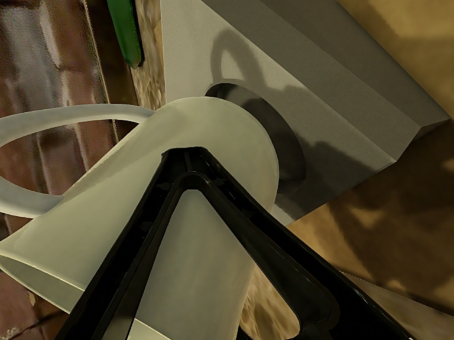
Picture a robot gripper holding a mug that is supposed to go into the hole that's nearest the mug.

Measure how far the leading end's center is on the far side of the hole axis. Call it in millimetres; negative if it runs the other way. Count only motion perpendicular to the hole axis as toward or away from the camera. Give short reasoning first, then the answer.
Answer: Leading end at [219, 147], hole at [248, 143]
Gap along the axis ≈ 14.5 mm
Pushed straight in, it lands at [236, 133]
Its miss has a component of 2.7 px away from the camera
Scale that way ≈ 0.87 px/mm
Offset = 2.7 / 0.87 = 3.1 mm
Answer: +3.1
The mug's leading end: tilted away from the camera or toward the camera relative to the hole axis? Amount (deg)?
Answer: away, 19°
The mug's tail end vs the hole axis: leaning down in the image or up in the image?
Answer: down
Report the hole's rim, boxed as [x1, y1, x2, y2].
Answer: [202, 83, 306, 193]
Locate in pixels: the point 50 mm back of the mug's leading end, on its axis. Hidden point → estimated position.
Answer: [176, 216]
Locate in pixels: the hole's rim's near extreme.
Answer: [283, 117]
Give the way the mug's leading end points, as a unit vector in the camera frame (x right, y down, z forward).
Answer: [0.37, -0.68, 0.64]
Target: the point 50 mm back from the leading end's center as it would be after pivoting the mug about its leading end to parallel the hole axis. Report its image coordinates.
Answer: [148, 206]
